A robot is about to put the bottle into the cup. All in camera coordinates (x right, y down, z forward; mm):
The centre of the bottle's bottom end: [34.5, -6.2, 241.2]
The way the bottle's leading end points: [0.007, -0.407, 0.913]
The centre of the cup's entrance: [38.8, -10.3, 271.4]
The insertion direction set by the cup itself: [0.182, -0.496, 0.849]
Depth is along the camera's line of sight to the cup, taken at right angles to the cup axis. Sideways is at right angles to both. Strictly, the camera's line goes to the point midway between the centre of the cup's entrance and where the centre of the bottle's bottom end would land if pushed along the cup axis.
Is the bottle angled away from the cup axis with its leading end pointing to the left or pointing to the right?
Left
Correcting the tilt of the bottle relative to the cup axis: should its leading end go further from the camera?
No
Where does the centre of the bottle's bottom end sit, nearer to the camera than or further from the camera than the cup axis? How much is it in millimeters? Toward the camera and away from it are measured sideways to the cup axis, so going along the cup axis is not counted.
11.7 mm nearer
